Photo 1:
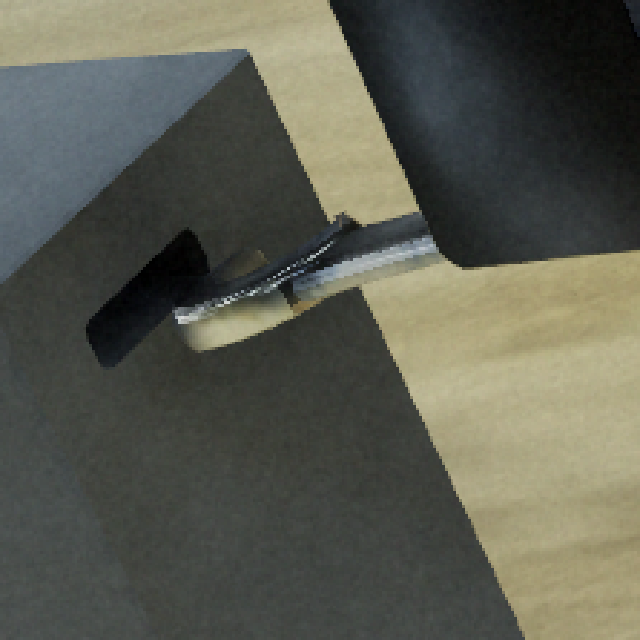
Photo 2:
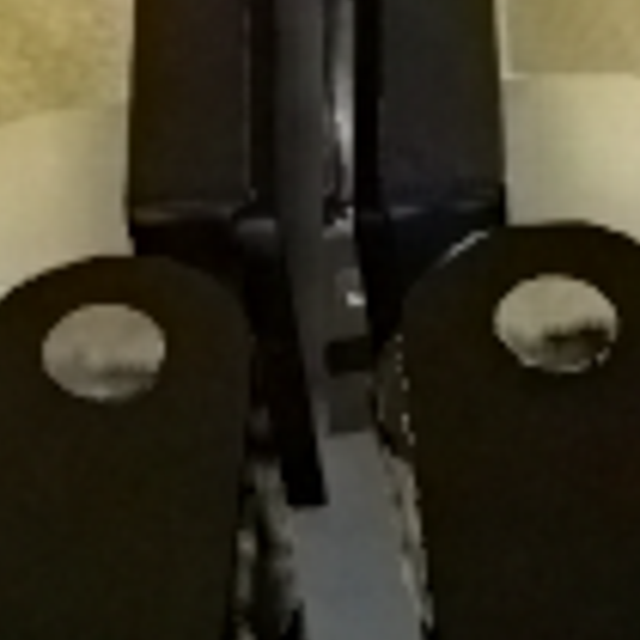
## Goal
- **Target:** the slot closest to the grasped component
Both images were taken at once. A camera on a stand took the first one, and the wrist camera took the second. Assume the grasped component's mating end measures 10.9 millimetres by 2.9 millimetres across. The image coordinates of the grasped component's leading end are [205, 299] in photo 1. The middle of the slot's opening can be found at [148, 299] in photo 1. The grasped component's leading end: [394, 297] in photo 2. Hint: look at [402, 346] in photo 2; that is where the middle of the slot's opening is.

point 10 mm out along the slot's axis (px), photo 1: [264, 295]
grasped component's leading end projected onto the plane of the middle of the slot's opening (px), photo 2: [403, 345]

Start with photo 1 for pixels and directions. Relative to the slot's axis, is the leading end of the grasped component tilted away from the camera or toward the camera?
away

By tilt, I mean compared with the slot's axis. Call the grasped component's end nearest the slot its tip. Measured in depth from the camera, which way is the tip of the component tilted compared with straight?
Away from the camera
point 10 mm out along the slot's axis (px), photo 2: [383, 249]

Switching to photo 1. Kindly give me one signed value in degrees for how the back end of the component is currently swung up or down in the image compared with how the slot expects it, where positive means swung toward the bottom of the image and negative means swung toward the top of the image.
-8°

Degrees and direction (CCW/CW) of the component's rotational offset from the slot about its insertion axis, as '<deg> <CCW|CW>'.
3 CW
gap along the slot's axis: 5.0 mm
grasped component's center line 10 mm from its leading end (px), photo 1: [305, 272]
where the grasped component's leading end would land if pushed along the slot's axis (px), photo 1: [147, 301]

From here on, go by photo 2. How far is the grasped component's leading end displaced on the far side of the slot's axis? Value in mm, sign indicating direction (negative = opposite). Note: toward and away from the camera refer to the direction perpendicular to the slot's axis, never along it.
0.1
